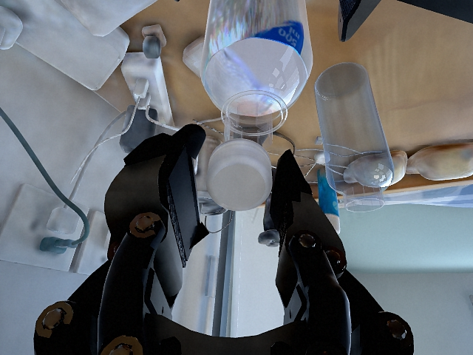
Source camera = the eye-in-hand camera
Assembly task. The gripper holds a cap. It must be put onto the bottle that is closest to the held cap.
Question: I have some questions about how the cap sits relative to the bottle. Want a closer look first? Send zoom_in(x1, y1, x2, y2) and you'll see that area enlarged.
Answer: zoom_in(170, 100, 310, 240)
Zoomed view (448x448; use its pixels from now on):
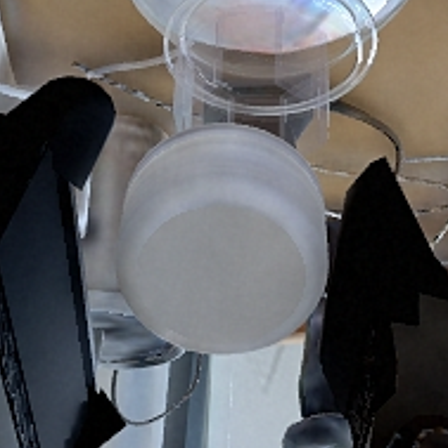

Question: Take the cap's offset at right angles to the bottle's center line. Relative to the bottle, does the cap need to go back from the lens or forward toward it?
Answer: Forward toward the lens, 5.6 mm.

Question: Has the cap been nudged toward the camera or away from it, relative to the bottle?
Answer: Away from it

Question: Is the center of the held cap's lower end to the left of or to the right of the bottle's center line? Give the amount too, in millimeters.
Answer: 3.6 mm left

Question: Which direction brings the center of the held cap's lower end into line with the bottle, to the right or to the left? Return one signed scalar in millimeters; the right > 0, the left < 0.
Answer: +3.6

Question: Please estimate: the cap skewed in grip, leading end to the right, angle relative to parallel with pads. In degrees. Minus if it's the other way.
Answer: 0

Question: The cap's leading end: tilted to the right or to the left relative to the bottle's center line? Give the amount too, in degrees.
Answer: 0°

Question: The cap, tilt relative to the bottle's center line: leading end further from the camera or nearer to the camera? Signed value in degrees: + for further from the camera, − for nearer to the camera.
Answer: +29

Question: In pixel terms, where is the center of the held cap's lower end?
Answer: (224, 212)

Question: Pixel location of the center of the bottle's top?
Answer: (251, 127)

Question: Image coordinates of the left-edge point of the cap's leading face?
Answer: (124, 208)

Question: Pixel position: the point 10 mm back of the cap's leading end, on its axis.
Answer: (222, 248)

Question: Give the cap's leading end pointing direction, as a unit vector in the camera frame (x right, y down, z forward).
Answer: [0.04, -0.55, 0.84]

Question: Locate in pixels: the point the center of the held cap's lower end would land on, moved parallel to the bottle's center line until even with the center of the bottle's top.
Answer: (227, 147)

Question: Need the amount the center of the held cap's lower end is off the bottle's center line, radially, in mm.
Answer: 6.7
